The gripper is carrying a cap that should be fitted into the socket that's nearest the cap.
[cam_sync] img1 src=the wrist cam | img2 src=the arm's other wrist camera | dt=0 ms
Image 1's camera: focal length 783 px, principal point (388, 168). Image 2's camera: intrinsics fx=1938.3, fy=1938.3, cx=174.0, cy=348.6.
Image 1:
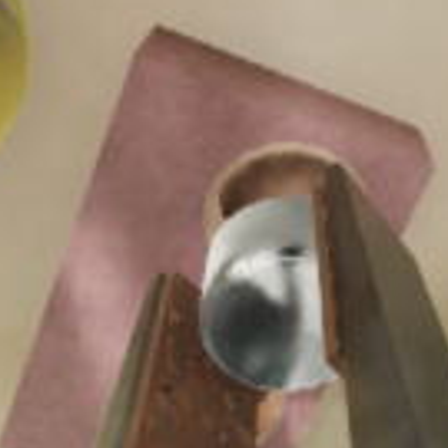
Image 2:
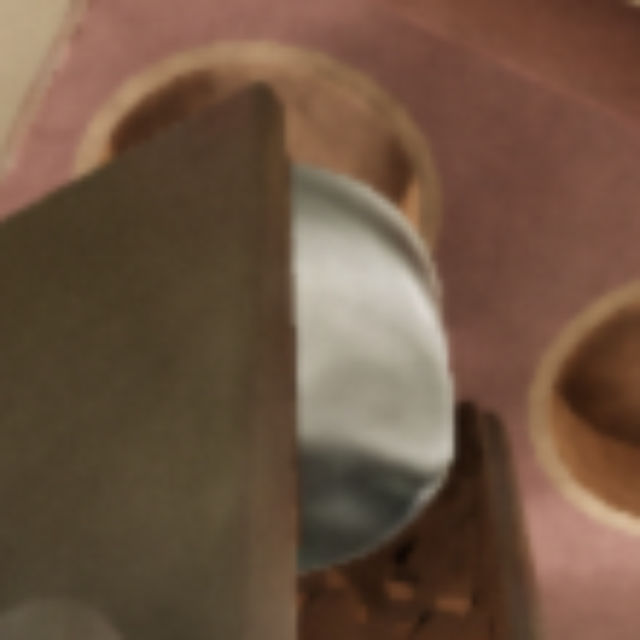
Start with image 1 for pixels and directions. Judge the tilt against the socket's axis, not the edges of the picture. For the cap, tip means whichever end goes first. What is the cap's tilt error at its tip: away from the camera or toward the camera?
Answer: The tip is off by 4° toward the camera.

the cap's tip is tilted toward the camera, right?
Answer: yes

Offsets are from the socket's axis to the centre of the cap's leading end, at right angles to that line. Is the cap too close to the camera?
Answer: No.

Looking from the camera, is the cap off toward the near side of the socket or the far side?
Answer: Far side

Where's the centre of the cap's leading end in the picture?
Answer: (287, 265)

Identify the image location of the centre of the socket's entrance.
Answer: (288, 219)

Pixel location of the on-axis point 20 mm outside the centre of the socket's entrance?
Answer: (288, 266)

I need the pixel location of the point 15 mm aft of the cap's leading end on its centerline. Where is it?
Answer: (288, 311)

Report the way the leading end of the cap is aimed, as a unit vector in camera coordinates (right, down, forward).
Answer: [-0.12, -0.43, 0.89]

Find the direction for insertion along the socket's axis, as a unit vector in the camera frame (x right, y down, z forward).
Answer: [-0.11, -0.37, 0.92]

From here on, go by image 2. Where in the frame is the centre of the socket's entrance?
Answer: (254, 207)

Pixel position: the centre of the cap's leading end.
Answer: (266, 308)

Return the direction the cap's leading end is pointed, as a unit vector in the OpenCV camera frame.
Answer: [0.04, -0.59, 0.81]

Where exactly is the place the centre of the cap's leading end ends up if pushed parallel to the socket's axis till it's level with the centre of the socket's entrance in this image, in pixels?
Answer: (278, 211)

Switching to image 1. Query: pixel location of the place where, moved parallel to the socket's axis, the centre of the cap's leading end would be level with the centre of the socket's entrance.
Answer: (287, 229)

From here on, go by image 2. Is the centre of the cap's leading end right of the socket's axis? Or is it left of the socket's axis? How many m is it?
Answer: 0.0022 m right

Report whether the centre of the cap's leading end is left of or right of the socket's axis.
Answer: right
